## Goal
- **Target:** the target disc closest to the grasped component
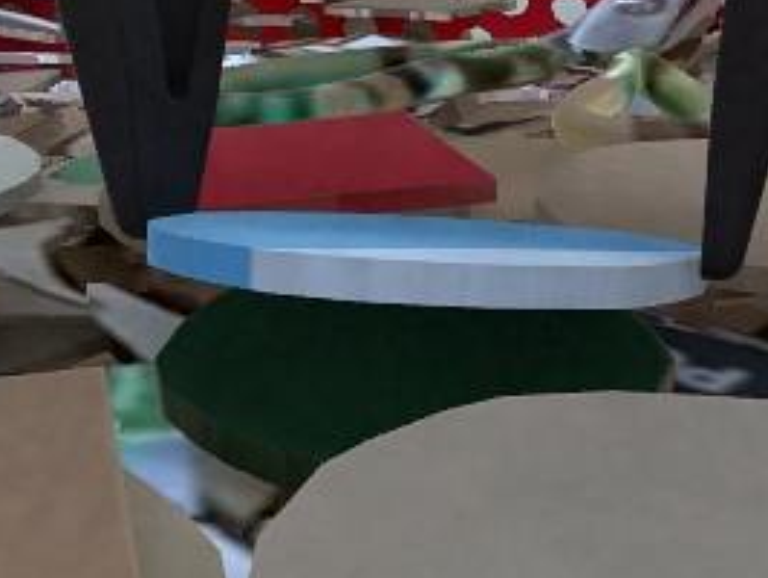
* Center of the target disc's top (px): (415, 344)
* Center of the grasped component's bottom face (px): (418, 269)
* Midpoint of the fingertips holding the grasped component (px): (420, 258)
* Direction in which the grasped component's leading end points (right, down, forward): [-0.05, 0.99, 0.11]
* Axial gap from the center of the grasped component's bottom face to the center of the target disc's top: 8.1 mm
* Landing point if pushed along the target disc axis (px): (417, 342)
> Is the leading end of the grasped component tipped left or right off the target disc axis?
Left
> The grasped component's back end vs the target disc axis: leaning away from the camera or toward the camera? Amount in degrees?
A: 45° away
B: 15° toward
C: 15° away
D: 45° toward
C
